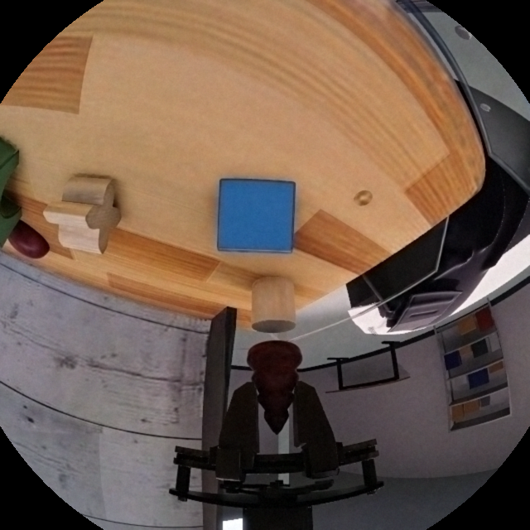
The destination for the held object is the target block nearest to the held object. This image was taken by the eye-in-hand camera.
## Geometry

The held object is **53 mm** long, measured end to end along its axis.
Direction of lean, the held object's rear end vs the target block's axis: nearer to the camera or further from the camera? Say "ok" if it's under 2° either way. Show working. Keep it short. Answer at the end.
If it were straight, the held object would be seen about 79° from end-on
It's seen about 66° from end-on
Its rear end leans 79 - 66 = 13° nearer to the camera, so its leading end points further from the camera
Final answer: Nearer
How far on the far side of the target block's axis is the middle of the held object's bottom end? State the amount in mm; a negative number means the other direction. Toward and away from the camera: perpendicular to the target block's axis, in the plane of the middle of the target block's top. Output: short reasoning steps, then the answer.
Leading end at (274, 349), target block at (273, 327)
Gap along the axis ≈ 13.5 mm
Pushed straight on, it lands at (273, 328)
Its miss has a component of 1.1 px further from the camera
Scale that way ≈ 0.45 px/mm
Offset = 1.1 / 0.45 = 2.4 mm
Final answer: +2.4
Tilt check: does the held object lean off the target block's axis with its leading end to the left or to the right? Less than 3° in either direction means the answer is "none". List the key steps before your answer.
Leading end at (274, 349)
50 mm back along its center line: (276, 430)
If it were straight, that would be at (275, 428)
The difference has a component of 1.2 px to the right
At about 1.83 px/mm, that's 1.2 / 1.83 = 0.7 mm
Its rear end leans asin(0.7 / 50) = 1° that way, so its leading end points to the left
Final answer: none
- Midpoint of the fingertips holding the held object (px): (275, 389)
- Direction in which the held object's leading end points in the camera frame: [-0.01, -0.69, 0.73]
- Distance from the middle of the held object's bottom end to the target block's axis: 2.3 mm
